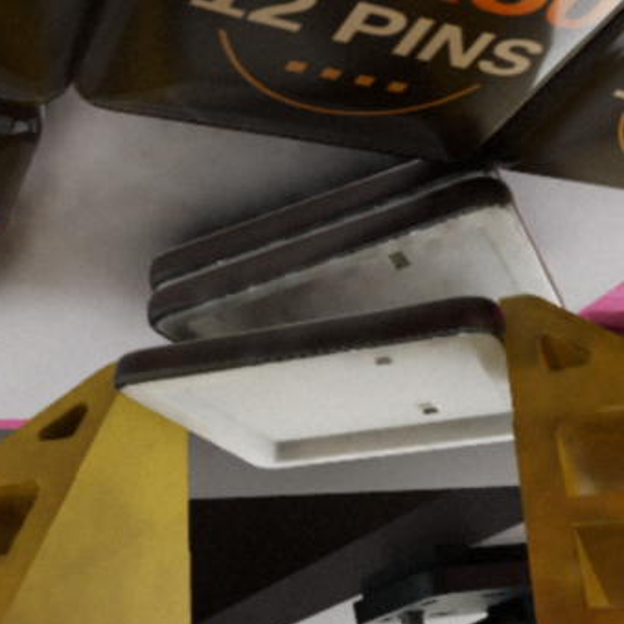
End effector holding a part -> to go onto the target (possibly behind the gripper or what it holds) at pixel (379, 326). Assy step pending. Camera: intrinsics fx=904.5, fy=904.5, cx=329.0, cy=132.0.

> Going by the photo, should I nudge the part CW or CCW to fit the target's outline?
Nudge it 2° CCW.

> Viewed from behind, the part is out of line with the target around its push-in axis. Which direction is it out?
Clockwise

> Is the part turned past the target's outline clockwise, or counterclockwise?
clockwise

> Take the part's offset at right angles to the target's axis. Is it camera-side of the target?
No.

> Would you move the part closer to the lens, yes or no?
Yes

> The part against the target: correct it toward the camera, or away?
toward the camera

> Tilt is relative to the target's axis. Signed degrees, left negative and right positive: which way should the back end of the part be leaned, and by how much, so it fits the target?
+8°

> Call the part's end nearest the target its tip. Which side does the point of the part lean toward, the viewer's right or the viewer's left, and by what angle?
The viewer's right, 8°

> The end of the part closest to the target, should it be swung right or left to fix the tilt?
It should be swung left.

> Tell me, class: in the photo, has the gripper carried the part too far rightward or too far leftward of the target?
It has carried it too far leftward.
